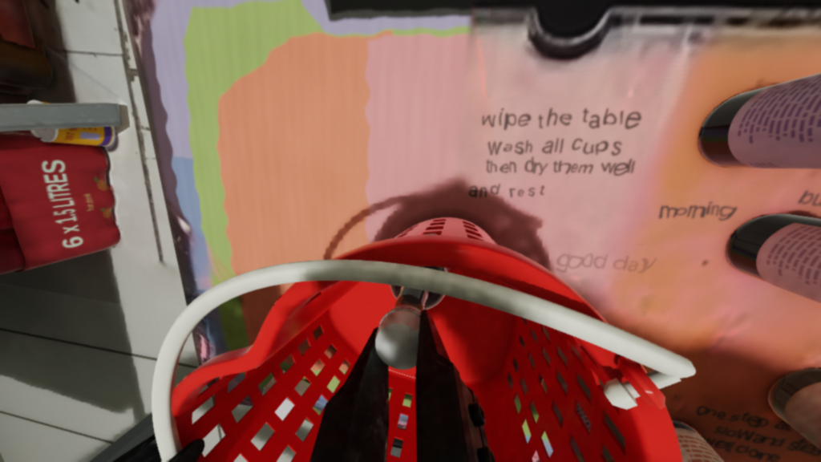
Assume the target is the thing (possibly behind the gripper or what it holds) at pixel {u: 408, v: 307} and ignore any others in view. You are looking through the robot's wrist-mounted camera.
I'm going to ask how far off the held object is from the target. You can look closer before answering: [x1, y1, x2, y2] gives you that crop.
[360, 270, 460, 370]
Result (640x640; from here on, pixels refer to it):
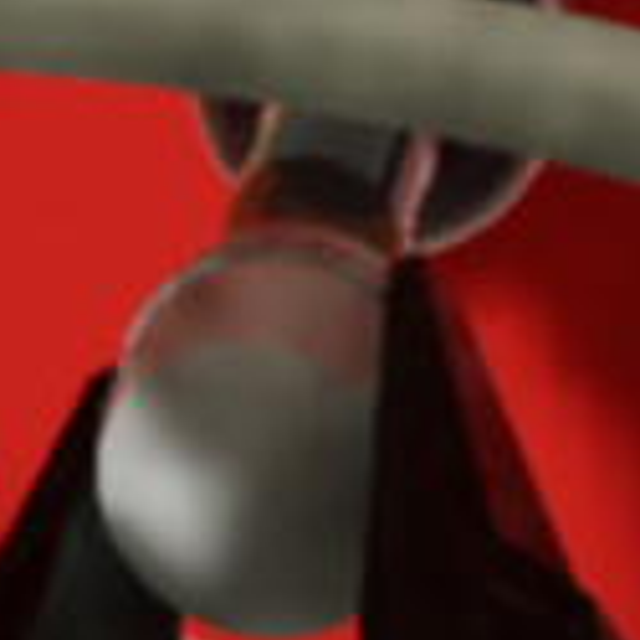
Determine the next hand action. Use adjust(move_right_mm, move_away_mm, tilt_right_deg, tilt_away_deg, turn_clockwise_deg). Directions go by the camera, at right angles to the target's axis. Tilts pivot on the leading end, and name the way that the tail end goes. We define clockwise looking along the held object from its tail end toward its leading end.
adjust(-1.8, -2.2, 0, 5, 0)
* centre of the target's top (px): (312, 240)
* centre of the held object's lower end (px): (298, 359)
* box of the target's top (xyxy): [221, 155, 404, 322]
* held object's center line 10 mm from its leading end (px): (270, 444)
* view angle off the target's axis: 34°
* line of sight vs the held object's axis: 33°
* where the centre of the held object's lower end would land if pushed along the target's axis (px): (326, 271)
